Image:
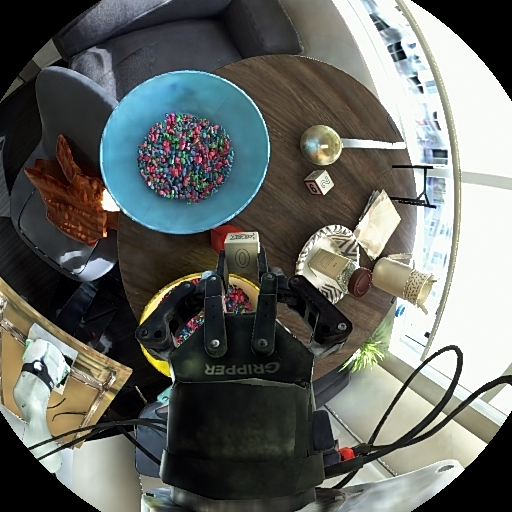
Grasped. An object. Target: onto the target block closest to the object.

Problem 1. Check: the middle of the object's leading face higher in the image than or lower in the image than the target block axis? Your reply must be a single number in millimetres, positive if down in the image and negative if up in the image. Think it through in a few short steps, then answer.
Leading end at (243, 246), target block at (234, 246)
Gap along the axis ≈ 25.1 mm
Pushed straight on, it lands at (235, 241)
Its miss has a component of 4.8 px up in the image
Scale that way ≈ 0.88 px/mm
Offset = 4.8 / 0.88 = 5.5 mm
Answer: -5.5
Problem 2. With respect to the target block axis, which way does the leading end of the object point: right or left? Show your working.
Leading end at (243, 246)
20 mm back along its center line: (242, 254)
If it were straight, that would be at (251, 251)
The difference has a component of 7.7 px left
At about 1.04 px/mm, that's 7.7 / 1.04 = 7.4 mm
Its rear end leans asin(7.4 / 20) = 22° that way, so its leading end points right
Answer: Right
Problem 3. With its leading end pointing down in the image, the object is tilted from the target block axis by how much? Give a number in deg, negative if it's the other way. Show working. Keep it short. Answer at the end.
Leading end at (243, 246)
20 mm back along its center line: (242, 254)
If it were straight, that would be at (251, 251)
The difference has a component of 2.1 px down in the image
At about 1.06 px/mm, that's 2.1 / 1.06 = 2.0 mm
Its rear end leans asin(2.0 / 20) = 6° that way, so its leading end points up in the image
Answer: -6
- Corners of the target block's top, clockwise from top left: (220, 234), (246, 231), (247, 256), (222, 260)
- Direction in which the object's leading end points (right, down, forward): [-0.03, -0.39, 0.92]
